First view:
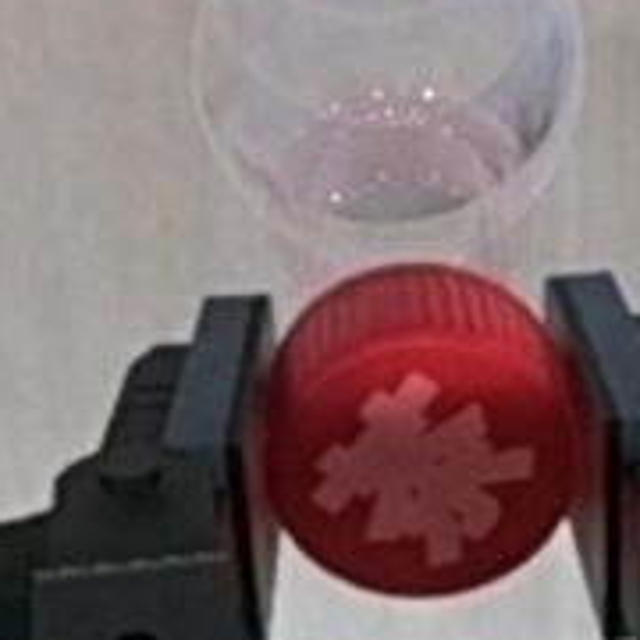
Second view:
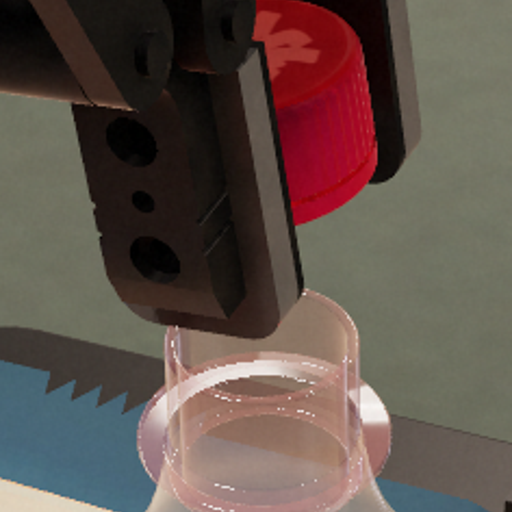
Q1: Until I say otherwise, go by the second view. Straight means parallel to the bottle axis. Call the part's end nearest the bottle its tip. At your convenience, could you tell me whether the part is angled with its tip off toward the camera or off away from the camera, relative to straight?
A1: Toward

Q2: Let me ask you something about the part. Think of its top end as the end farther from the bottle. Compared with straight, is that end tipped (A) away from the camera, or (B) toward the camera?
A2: A

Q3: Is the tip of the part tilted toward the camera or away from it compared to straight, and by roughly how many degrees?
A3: Toward the camera, 3.2°

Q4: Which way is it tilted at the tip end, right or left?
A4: right

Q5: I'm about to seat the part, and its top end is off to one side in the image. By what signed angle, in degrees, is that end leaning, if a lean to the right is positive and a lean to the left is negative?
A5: -5.8°

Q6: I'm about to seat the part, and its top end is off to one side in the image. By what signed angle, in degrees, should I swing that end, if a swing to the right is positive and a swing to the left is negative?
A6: 5.8°
